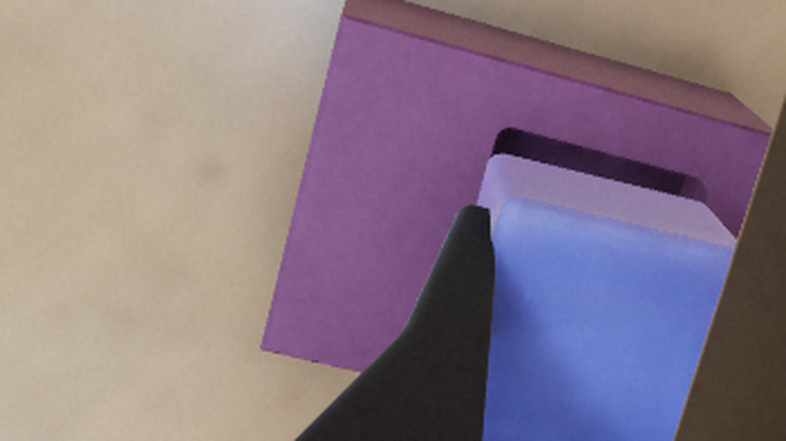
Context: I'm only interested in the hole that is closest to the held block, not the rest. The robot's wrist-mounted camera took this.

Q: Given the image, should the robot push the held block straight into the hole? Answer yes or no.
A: No. Move the held block 1.8 mm right and 5.8 mm to the far side. Then push it straight in.
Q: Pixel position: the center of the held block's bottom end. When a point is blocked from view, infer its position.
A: (569, 289)
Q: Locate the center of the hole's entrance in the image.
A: (574, 262)
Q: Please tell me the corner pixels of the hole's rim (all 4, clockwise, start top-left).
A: (499, 124), (712, 181), (643, 390), (438, 342)
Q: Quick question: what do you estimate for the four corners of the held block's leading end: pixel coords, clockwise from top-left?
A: (490, 148), (709, 201), (643, 419), (432, 375)
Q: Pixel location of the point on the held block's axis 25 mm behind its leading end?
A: (595, 354)
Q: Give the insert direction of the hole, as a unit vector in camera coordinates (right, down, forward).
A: [-0.12, -0.33, 0.94]
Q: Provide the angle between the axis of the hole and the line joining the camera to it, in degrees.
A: 18.2°
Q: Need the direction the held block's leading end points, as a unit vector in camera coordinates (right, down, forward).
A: [-0.13, -0.30, 0.94]
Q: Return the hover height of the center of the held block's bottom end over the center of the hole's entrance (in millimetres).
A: 27.2 mm
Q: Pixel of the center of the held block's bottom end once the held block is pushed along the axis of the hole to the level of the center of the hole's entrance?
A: (549, 230)
